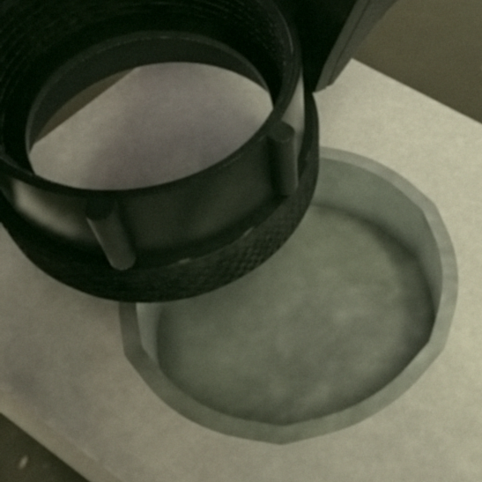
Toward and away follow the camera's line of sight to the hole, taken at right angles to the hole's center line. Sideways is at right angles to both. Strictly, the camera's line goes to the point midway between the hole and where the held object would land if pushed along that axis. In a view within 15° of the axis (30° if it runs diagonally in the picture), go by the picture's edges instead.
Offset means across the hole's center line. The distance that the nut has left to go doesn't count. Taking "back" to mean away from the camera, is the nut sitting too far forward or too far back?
too far back
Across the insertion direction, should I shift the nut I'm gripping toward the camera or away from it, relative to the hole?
I should shift it toward the camera.
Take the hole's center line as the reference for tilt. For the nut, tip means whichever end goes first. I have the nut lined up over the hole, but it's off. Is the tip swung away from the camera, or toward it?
Away from the camera.
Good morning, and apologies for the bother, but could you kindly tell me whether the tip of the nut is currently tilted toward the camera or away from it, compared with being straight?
Away
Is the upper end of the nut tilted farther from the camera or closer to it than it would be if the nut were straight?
closer
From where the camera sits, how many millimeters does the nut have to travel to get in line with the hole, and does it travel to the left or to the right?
18.1 mm, to the right
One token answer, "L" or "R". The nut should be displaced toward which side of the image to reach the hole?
R
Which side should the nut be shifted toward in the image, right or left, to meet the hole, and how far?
Right, 18.1 mm
